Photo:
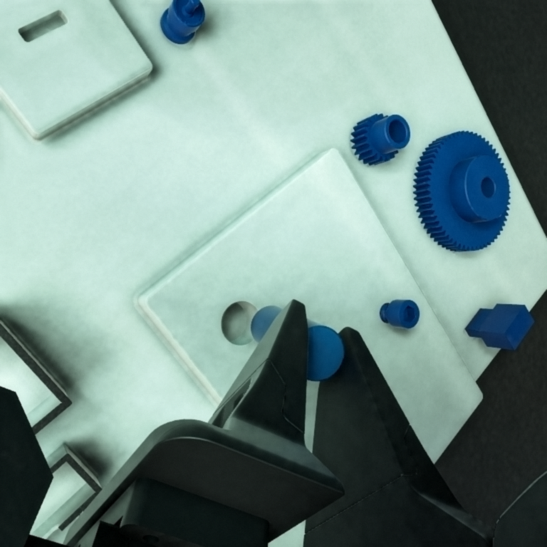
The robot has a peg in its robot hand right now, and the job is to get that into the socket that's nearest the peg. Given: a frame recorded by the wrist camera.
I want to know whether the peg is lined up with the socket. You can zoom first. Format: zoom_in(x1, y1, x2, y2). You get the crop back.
zoom_in(170, 260, 400, 490)
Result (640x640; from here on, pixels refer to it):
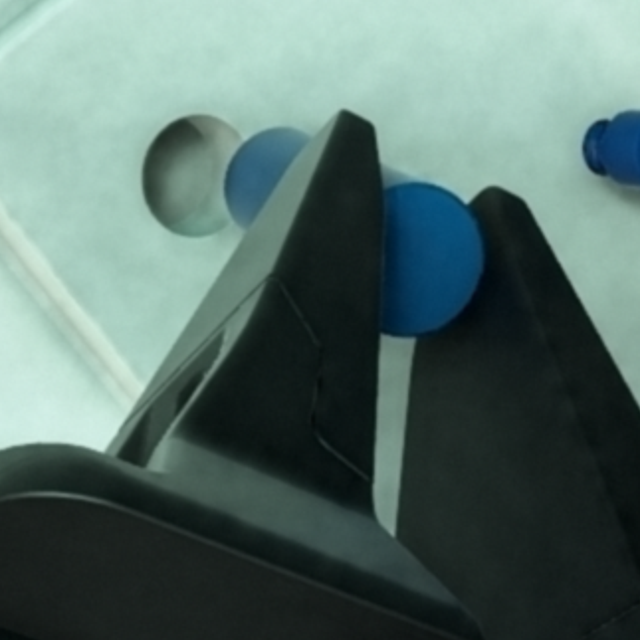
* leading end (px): x=280, y=185
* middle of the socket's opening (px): x=199, y=175
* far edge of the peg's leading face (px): x=335, y=195
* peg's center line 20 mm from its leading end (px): x=326, y=211
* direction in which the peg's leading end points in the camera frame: [-0.28, -0.05, 0.96]
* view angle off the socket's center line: 25°
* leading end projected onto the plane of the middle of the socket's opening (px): x=241, y=179
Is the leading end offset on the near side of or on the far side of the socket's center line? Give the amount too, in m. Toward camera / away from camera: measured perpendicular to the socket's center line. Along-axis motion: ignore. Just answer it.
0.007 m to the far side
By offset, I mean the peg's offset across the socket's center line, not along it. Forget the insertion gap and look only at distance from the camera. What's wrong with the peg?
Too far from the camera.
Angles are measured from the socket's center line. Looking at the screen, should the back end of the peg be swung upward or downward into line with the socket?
upward
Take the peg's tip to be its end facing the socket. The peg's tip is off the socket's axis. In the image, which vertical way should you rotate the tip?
Down
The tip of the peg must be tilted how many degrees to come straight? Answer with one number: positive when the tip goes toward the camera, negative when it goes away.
+11°
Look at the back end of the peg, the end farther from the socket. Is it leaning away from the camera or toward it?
Toward it
